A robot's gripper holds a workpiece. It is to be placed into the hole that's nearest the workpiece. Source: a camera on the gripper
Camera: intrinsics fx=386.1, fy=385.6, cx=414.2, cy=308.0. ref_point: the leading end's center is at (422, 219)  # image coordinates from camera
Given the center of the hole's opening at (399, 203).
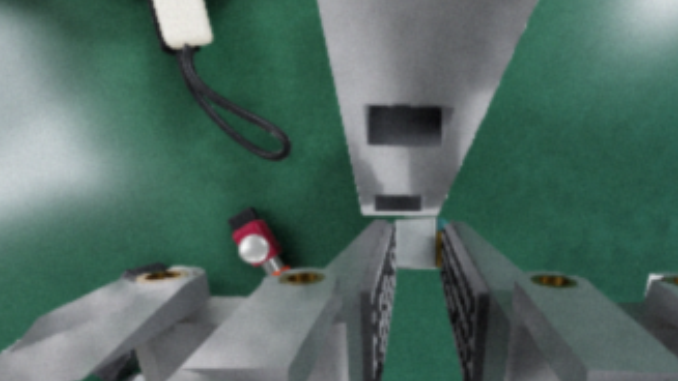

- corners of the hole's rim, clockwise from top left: (372, 195), (427, 195), (422, 211), (374, 211)
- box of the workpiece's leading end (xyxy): [393, 216, 448, 222]
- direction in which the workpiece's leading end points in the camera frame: [-0.03, -0.99, -0.13]
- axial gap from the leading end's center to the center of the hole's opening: 7.4 mm
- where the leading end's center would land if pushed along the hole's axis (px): (421, 199)
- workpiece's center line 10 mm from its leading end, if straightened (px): (422, 247)

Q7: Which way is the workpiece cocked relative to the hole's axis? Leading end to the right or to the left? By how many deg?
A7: 1° left

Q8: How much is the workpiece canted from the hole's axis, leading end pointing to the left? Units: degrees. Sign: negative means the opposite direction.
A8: 1

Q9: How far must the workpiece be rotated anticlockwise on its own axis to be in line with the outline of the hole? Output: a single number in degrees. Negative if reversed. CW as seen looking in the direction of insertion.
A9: -20

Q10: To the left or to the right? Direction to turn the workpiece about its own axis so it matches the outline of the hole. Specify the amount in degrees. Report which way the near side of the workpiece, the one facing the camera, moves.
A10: 20° right

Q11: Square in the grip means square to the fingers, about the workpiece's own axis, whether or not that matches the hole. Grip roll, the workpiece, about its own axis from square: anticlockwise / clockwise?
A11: anticlockwise

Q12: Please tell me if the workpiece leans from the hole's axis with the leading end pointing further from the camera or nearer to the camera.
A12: nearer

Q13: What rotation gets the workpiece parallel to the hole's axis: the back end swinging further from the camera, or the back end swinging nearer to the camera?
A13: nearer

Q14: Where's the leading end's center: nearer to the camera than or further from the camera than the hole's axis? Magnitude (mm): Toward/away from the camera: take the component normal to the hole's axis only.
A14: Unclear from this view: probably between 12.0 mm nearer and 2.0 mm nearer. A closer look or another angle would help.
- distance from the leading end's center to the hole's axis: 9.5 mm
